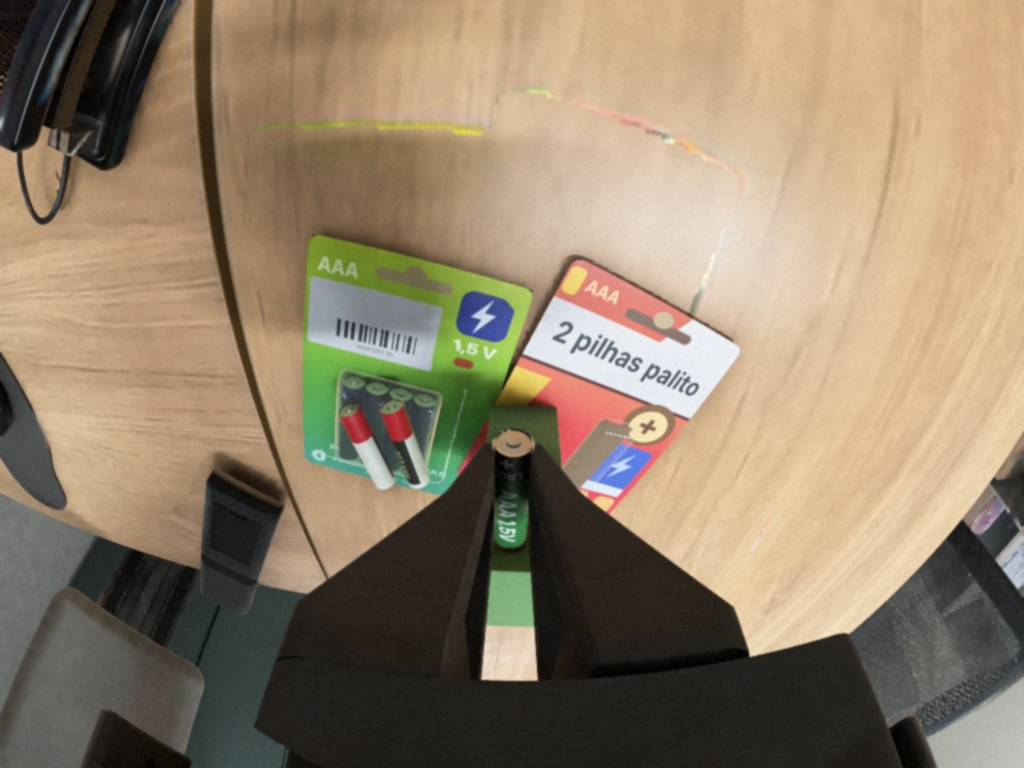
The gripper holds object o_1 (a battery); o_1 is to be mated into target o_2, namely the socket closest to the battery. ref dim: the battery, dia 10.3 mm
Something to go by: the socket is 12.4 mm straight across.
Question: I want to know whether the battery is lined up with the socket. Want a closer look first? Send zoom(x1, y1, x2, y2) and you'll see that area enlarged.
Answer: zoom(410, 420, 570, 580)
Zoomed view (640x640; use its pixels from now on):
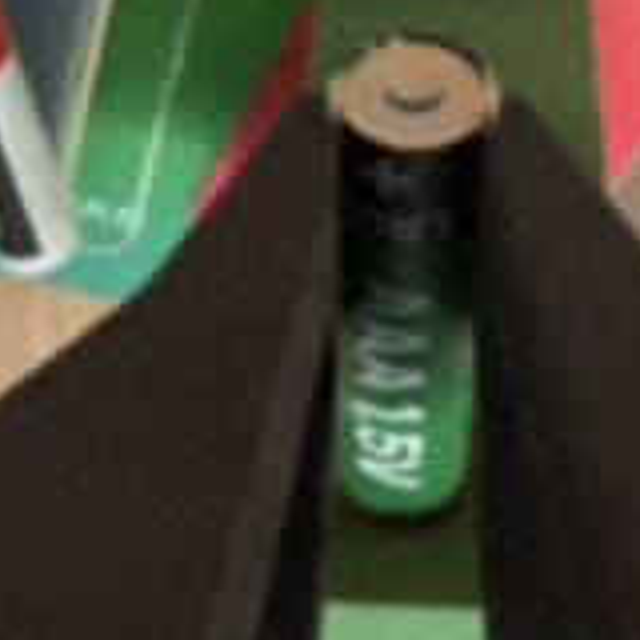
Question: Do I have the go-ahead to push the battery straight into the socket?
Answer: Not yet. Swing the battery's back end 5.3° away from the viewer, pivoting on its leading end. Then guide it straight in.
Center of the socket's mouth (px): [404, 469]
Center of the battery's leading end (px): [399, 462]
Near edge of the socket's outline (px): [400, 533]
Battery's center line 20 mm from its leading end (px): [405, 316]
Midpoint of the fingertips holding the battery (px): [409, 166]
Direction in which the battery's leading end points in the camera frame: [-0.02, 0.77, 0.64]
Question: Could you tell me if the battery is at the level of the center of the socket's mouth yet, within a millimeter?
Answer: Yes
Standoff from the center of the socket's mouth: 0.5 mm
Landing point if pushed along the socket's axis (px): [399, 466]
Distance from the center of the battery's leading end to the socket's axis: 0.5 mm
